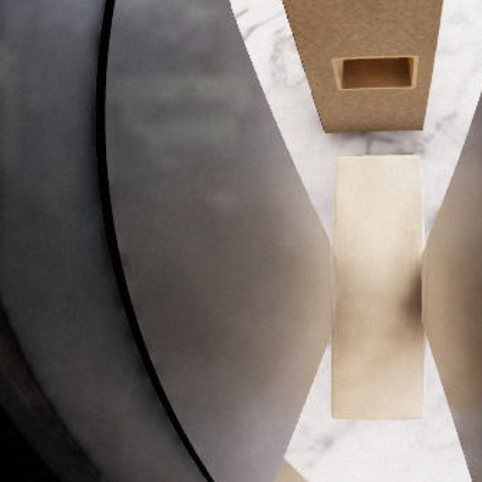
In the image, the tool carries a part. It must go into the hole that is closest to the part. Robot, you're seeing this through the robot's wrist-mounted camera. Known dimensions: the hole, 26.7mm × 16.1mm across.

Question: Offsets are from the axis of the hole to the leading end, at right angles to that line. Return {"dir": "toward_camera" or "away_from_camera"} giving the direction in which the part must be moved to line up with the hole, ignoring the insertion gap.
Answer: {"dir": "toward_camera"}

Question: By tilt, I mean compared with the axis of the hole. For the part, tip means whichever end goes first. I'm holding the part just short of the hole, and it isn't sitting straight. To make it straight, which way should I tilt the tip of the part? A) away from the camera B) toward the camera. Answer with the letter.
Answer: A

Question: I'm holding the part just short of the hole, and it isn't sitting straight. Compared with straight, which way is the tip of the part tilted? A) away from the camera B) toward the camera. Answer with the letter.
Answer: B

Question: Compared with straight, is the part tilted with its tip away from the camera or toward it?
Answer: It's tilted with its tip toward the camera.
